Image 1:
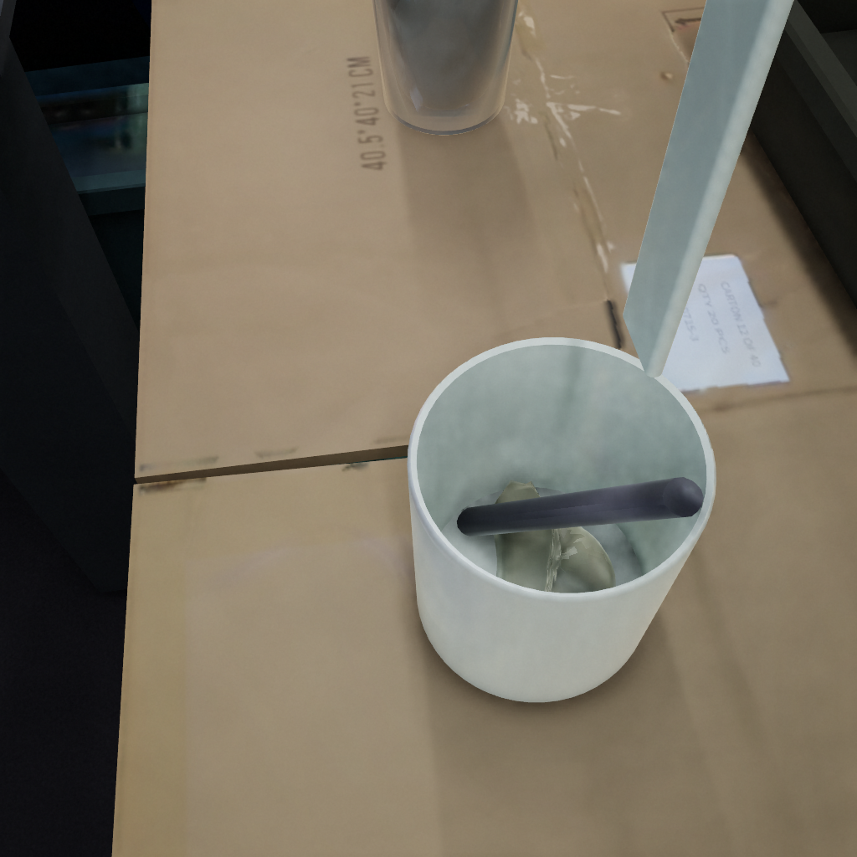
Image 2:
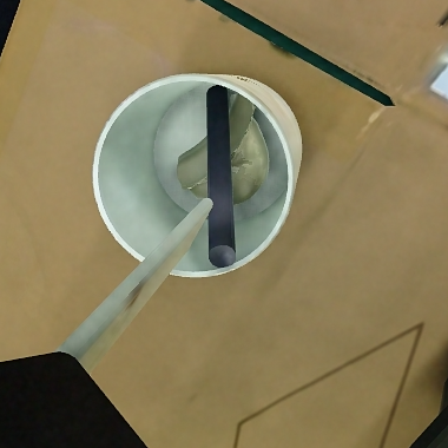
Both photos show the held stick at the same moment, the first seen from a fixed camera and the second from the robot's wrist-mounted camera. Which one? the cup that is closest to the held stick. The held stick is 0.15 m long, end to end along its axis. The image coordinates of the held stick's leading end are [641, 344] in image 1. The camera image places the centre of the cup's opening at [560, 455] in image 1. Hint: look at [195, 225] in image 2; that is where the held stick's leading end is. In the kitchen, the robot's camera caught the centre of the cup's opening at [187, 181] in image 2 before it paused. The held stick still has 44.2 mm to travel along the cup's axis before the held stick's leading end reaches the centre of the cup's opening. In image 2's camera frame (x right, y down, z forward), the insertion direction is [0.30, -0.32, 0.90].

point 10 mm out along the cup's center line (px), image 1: [564, 435]
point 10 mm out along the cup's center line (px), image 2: [181, 186]
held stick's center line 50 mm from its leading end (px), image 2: [149, 277]
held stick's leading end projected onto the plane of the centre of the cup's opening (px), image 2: [218, 197]
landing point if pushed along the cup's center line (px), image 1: [610, 446]

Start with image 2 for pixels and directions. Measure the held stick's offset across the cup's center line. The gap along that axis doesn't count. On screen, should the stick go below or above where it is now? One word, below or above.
above

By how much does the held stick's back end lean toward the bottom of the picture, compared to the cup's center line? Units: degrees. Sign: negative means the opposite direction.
0

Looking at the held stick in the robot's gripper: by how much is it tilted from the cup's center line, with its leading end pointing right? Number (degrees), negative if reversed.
1

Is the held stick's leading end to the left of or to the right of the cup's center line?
right

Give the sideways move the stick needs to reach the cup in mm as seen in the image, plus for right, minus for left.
-12.9 mm

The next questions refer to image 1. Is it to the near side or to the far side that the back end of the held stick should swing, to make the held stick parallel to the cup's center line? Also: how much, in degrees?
far side, 1°
